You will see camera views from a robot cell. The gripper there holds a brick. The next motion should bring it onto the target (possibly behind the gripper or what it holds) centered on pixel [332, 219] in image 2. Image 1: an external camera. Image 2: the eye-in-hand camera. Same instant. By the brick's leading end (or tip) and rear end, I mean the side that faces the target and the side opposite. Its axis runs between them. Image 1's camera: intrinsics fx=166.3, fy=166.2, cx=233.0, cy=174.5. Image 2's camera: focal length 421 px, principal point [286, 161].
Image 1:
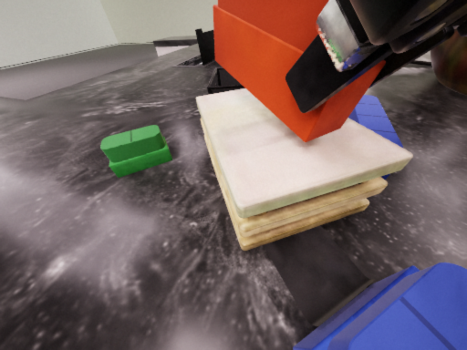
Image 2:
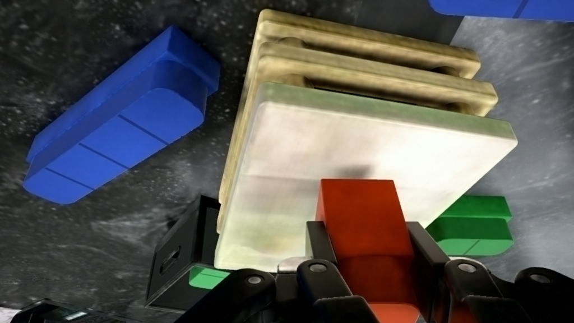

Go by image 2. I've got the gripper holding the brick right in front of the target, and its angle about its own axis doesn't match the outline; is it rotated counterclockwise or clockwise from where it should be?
It's rotated 11.4° counterclockwise from where it should be.

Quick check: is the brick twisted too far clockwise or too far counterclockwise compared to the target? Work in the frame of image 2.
counterclockwise

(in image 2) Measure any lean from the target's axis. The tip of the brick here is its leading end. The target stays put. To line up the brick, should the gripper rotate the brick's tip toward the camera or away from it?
Rotate the tip 11.2° toward the camera.

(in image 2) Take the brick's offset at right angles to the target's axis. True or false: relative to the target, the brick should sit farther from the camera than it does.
False

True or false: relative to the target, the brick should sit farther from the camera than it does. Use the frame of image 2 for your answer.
False

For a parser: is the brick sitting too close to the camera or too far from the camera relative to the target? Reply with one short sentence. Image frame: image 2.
It is too far from the camera.
